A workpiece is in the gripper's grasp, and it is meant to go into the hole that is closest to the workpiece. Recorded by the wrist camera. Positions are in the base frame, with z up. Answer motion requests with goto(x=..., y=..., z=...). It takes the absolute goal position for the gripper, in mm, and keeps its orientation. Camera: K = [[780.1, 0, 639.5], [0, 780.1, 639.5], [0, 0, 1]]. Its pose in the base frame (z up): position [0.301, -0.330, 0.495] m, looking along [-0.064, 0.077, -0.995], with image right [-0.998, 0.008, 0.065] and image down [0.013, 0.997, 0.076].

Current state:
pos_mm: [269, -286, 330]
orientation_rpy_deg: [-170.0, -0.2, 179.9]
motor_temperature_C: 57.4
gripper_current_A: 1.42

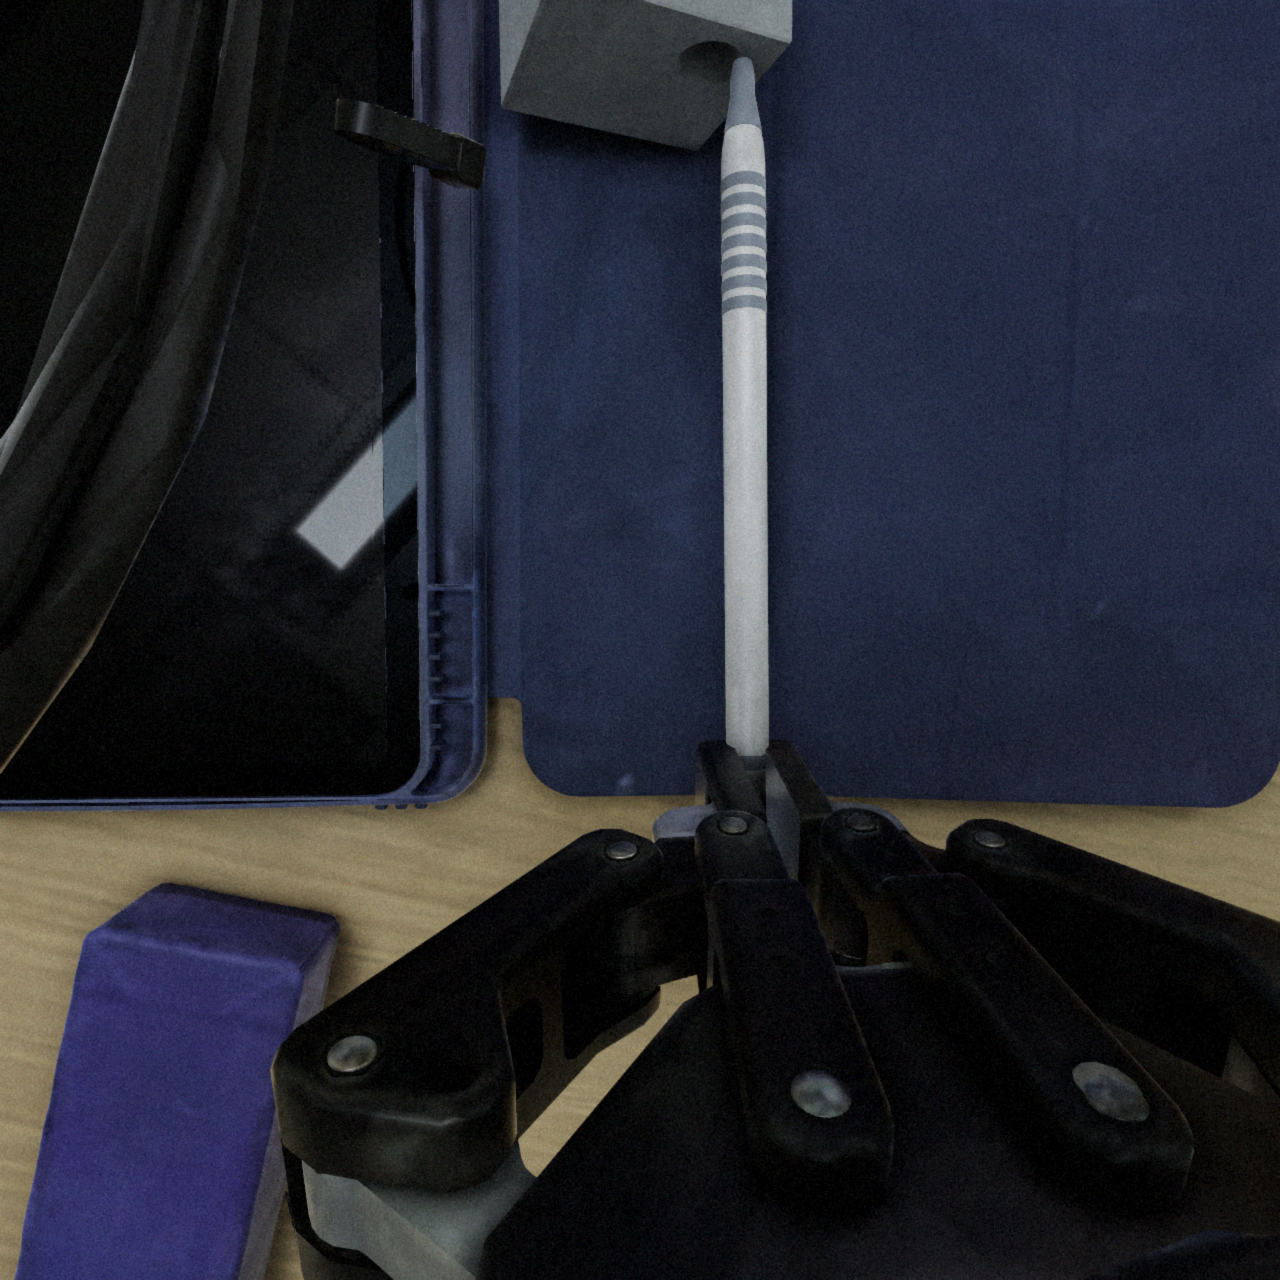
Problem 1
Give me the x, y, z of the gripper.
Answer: [269, -286, 330]
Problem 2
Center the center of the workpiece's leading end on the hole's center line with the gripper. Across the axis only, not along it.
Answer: goto(x=275, y=-286, z=325)
